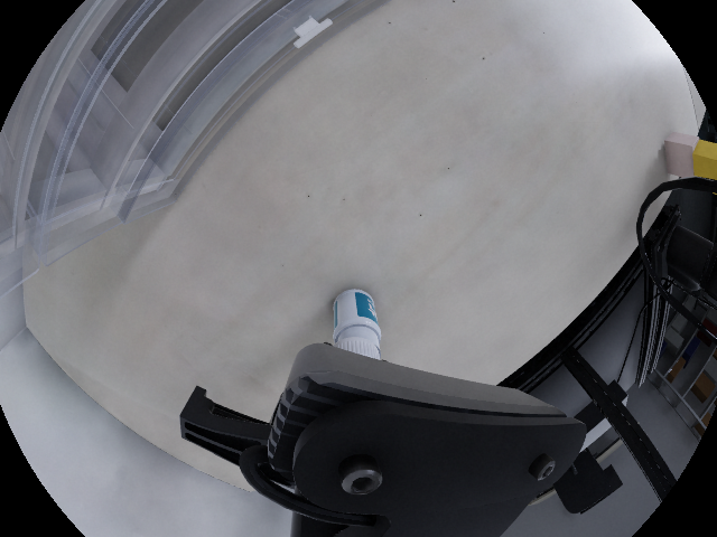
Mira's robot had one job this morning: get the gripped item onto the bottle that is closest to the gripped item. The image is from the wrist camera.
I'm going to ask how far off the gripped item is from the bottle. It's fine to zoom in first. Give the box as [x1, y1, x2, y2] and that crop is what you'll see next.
[290, 310, 410, 430]
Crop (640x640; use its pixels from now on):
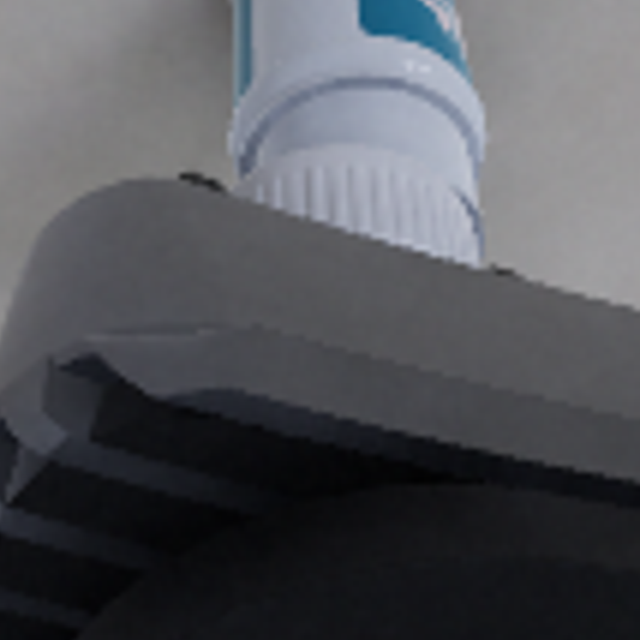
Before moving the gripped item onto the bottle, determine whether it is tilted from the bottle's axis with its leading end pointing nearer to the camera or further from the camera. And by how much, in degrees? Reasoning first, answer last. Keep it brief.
Leading end at [339, 249]
10 mm back along its center line: [343, 299]
If it were straight, that would be at [344, 302]
The difference has a component of 2.6 px nearer to the camera
At about 5.36 px/mm, that's 2.6 / 5.36 = 0.5 mm
Its back end leans asin(0.5 / 10) = 3° that way, so its leading end points further from the camera
=> 3 degrees further
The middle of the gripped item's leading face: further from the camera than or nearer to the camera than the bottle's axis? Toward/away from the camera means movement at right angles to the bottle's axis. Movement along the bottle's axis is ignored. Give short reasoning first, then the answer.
Leading end at [339, 249], bottle at [370, 250]
Gap along the axis ≈ 1.4 mm
Pushed straight on, it lands at [338, 241]
Its miss has a component of 11.9 px nearer to the camera
Scale that way ≈ 5.3 px/mm
Offset = 11.9 / 5.3 = 2.2 mm
=> nearer
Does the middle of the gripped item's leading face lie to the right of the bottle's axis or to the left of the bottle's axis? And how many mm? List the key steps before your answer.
Leading end at [339, 249], bottle at [370, 250]
Gap along the axis ≈ 1.4 mm
Pushed straight on, it lands at [338, 241]
Its miss has a component of 31.2 px to the left
Scale that way ≈ 7.48 px/mm
Offset = 31.2 / 7.48 = 4.2 mm
=> 4.2 mm left
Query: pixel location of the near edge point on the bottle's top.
[362, 164]
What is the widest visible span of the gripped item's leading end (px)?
269
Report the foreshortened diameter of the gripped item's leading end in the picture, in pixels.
199
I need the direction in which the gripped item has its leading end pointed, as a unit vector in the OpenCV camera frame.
[-0.07, -0.37, 0.93]
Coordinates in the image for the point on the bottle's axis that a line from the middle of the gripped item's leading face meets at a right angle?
[371, 257]
